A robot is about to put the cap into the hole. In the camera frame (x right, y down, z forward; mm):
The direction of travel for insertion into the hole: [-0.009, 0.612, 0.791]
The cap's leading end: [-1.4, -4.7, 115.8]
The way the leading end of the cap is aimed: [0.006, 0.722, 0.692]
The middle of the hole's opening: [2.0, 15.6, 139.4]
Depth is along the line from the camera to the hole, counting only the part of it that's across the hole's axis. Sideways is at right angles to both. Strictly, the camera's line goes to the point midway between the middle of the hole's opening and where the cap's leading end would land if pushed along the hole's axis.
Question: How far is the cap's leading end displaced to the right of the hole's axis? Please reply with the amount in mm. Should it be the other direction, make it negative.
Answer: -3.7
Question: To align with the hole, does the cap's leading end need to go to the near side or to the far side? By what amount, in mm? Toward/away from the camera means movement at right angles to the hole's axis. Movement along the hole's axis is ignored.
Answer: Near side, 1.6 mm
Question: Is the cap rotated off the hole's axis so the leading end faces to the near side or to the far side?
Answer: Near side
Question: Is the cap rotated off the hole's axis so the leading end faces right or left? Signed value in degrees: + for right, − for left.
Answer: +1
